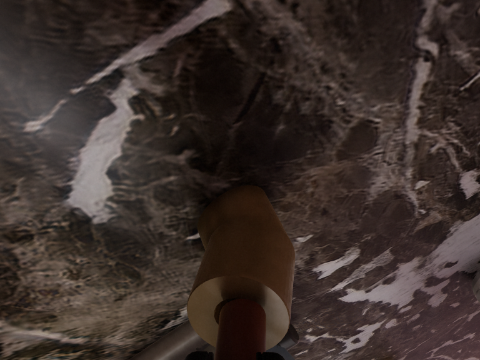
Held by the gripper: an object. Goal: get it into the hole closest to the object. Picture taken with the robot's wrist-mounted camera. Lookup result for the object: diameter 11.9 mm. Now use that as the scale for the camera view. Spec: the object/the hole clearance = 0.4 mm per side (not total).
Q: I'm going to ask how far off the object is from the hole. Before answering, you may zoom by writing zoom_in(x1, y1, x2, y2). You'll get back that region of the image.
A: zoom_in(180, 220, 320, 360)
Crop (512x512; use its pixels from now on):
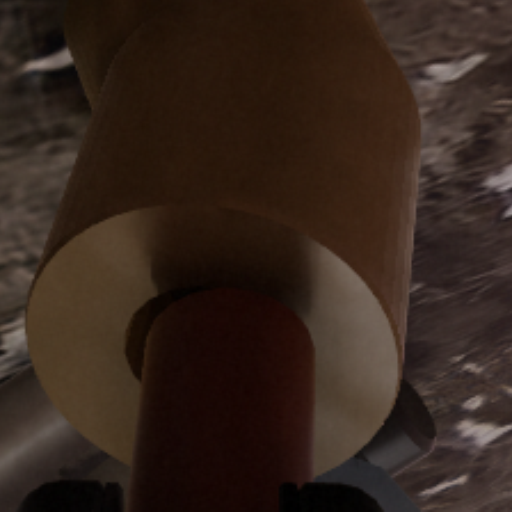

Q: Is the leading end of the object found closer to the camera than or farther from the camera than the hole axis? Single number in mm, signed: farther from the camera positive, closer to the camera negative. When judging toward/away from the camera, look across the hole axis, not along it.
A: -4.4

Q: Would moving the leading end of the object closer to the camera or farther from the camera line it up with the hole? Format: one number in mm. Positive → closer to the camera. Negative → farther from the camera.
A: -4.4

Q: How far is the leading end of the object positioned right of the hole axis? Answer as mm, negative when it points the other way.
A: +1.3

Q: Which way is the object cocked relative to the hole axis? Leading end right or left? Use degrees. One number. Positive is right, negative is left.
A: -5.6

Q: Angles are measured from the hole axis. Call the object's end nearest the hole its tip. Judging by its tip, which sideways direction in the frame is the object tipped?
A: Left
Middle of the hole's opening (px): [209, 354]
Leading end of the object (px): [230, 340]
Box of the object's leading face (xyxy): [147, 276, 313, 401]
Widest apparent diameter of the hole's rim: 173 px
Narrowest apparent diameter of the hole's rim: 128 px
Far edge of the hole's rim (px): [196, 416]
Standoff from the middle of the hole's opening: 2.7 mm
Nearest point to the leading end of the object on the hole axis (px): [204, 380]
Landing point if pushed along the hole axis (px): [236, 314]
